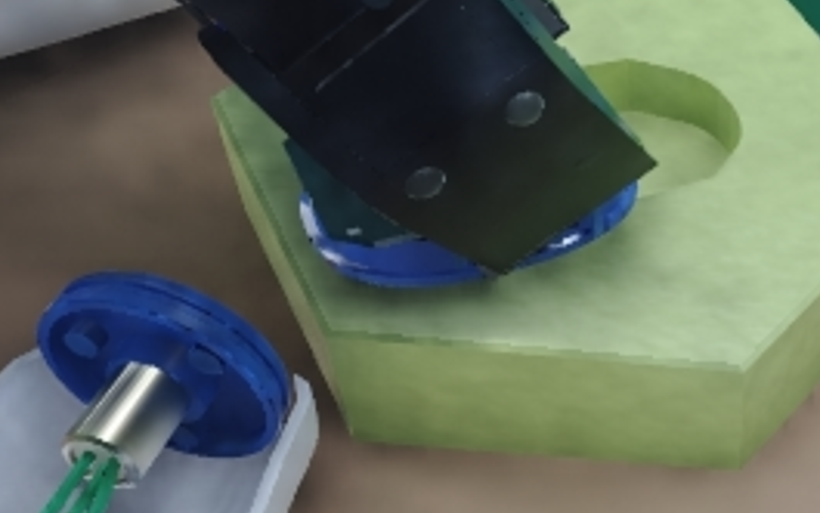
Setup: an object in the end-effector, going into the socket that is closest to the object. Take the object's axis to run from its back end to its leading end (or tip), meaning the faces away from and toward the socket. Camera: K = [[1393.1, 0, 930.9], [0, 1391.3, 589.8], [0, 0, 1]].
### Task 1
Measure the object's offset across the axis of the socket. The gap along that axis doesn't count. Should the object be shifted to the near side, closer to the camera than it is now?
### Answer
No
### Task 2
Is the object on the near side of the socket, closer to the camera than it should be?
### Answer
Yes
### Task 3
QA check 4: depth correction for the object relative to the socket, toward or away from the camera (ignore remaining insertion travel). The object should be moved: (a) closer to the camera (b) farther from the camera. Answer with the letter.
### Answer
b
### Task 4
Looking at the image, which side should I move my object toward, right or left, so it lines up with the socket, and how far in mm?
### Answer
Right, 16.7 mm
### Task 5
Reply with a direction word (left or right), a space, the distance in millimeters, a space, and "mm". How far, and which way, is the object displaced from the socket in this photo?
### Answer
left 16.7 mm
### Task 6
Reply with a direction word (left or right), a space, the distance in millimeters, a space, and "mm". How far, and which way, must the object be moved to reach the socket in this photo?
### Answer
right 16.7 mm
